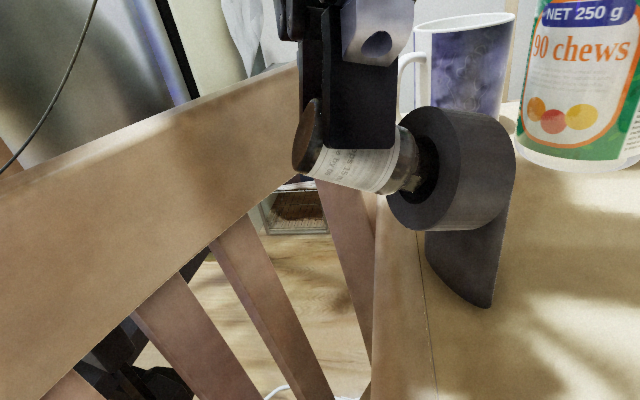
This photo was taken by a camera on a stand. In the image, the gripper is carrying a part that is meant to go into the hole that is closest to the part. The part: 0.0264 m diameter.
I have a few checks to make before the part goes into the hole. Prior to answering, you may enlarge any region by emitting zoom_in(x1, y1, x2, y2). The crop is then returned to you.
zoom_in(300, 30, 550, 280)
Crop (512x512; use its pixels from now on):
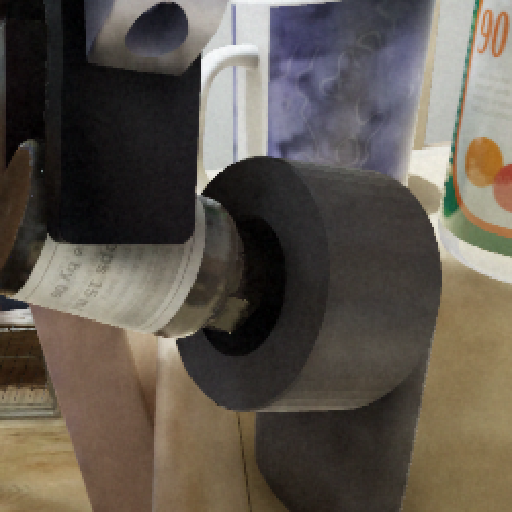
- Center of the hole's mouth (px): [235, 285]
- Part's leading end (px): [235, 284]
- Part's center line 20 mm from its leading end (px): [143, 256]
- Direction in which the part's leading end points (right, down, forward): [0.92, 0.22, 0.33]
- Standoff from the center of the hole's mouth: 2.4 mm
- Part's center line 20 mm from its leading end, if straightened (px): [141, 279]
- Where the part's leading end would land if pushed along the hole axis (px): [246, 285]
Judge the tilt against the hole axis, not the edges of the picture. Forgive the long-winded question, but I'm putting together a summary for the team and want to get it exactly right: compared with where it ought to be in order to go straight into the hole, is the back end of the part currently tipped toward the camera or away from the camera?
Away
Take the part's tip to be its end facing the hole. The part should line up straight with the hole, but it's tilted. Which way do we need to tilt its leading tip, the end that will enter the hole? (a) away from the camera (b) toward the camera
a
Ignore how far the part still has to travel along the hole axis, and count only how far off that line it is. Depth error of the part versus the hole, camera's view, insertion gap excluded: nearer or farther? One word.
nearer
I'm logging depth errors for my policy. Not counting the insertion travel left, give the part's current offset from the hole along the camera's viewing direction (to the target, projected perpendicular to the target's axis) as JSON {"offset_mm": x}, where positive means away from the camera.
{"offset_mm": -3.1}
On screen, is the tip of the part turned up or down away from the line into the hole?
down
